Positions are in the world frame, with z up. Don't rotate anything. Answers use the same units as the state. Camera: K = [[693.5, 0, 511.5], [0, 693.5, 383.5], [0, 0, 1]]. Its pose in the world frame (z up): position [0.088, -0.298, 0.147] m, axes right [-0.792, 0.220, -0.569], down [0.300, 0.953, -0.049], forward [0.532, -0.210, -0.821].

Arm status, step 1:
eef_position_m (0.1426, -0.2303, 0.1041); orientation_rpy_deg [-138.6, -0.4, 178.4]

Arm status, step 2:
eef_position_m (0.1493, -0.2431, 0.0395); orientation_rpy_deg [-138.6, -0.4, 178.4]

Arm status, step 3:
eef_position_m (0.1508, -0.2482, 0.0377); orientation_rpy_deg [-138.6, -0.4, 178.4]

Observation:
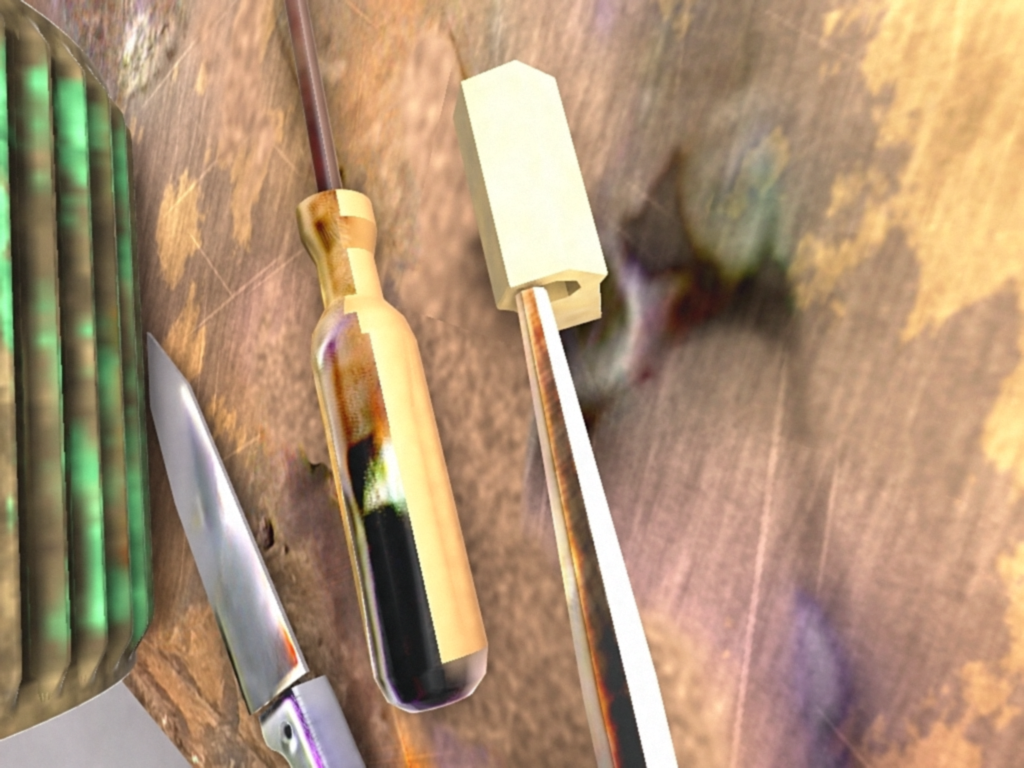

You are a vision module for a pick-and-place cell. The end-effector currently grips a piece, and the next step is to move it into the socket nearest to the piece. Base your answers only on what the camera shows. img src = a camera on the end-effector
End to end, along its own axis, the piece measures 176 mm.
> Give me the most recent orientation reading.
[-138.6, -0.4, 178.4]

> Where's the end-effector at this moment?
(0.1508, -0.2482, 0.0377)

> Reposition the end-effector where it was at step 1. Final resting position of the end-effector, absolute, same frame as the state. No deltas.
(0.1426, -0.2303, 0.1041)
